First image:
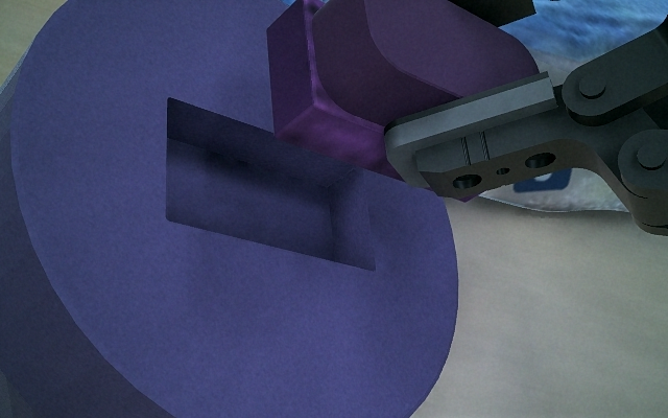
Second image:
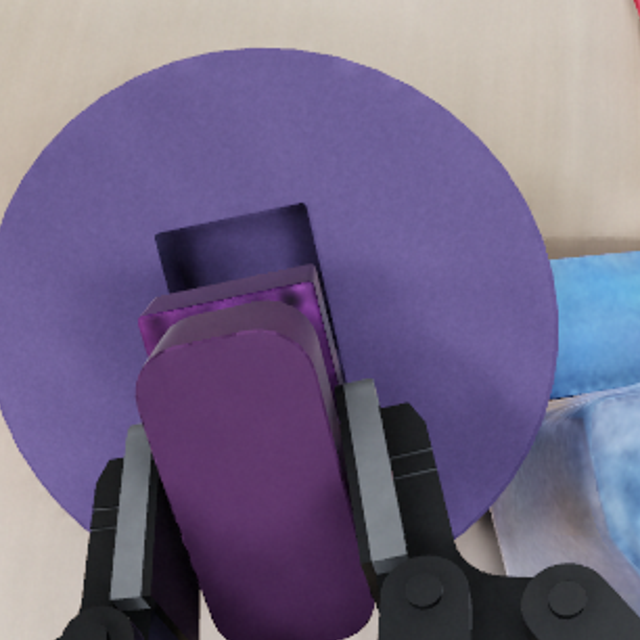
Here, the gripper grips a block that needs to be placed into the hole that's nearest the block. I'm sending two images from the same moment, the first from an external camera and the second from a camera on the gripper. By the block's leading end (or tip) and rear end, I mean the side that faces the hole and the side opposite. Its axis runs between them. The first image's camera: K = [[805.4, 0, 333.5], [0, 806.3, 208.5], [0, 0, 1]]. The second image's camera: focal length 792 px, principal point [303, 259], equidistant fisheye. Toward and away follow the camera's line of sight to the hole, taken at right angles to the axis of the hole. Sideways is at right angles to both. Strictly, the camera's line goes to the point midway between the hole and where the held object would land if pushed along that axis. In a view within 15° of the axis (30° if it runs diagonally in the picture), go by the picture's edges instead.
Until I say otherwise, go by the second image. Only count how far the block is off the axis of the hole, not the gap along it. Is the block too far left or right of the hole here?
right
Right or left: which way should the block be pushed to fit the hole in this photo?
It should be pushed to the left.
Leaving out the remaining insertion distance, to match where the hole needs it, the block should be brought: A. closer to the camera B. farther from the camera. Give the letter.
A
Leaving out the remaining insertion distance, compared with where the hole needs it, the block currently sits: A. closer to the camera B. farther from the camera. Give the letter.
B
